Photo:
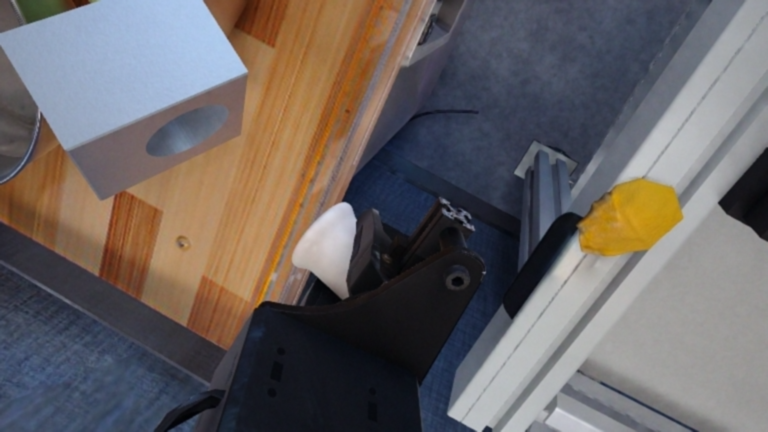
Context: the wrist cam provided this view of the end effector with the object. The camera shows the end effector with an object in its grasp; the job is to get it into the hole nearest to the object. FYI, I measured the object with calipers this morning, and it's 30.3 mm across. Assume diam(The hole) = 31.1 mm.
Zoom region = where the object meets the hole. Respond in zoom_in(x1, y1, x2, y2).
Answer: zoom_in(20, 0, 400, 380)
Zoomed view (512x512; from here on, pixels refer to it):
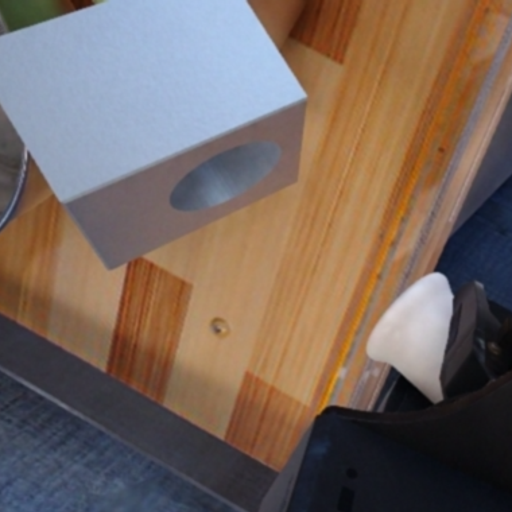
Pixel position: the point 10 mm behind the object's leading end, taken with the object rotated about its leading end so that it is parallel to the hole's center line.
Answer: (422, 343)
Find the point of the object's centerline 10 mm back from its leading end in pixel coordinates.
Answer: (429, 336)
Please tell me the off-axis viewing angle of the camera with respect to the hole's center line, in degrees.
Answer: 69
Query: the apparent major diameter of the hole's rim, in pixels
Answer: 123
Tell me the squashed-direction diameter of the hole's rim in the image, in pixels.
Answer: 46
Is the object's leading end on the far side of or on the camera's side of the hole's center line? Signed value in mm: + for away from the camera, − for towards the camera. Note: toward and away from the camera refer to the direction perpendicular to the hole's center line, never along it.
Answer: 12.0
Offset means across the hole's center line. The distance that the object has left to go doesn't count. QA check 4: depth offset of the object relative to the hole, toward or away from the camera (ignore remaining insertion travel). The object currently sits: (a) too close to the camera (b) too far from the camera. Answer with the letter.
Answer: b
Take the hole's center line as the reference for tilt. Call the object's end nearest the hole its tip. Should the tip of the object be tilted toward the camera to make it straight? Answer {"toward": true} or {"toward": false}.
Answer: {"toward": true}
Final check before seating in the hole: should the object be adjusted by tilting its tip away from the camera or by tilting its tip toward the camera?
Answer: It should be adjusted by tilting its tip 11° toward the camera.
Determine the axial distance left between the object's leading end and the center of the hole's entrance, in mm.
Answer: 53.2
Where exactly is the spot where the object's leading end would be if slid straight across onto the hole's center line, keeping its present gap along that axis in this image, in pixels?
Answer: (335, 349)
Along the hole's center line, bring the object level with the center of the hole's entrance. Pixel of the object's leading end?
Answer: (302, 153)
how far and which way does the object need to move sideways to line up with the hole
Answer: 20.3 mm left
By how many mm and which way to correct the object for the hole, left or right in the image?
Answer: 20.3 mm left
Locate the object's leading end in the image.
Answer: (403, 312)
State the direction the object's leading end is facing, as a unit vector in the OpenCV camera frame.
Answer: [-0.75, -0.64, 0.20]
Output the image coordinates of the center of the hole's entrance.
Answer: (227, 177)
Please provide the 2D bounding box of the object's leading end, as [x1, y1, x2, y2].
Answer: [363, 270, 440, 354]
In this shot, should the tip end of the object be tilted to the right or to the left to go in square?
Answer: It should be tilted to the right.
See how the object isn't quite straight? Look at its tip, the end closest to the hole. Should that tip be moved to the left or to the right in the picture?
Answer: Right
